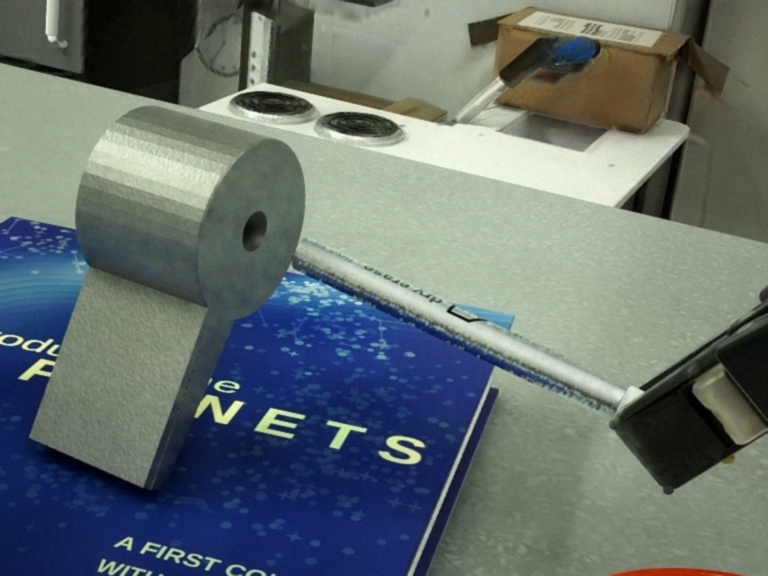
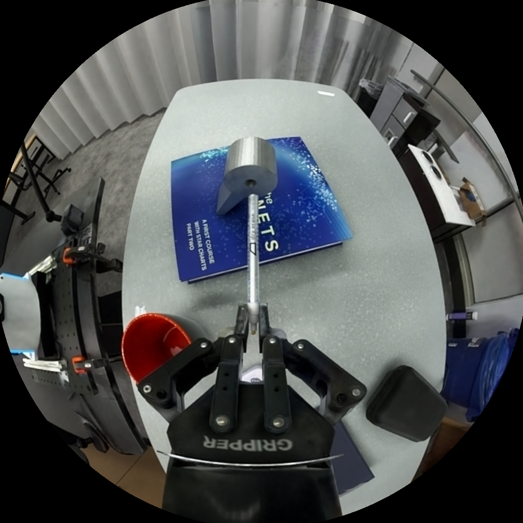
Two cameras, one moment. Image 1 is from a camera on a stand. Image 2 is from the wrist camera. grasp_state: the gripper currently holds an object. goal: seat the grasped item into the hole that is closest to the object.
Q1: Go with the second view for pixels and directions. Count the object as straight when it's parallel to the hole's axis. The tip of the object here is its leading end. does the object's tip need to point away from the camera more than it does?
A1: yes
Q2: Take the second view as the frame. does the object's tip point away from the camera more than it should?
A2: no
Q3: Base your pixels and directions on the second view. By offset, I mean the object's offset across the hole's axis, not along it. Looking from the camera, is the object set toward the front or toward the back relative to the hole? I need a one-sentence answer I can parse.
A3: It is set toward the back.
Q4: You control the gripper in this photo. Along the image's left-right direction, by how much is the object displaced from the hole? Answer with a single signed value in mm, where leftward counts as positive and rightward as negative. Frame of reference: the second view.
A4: -3.1 mm
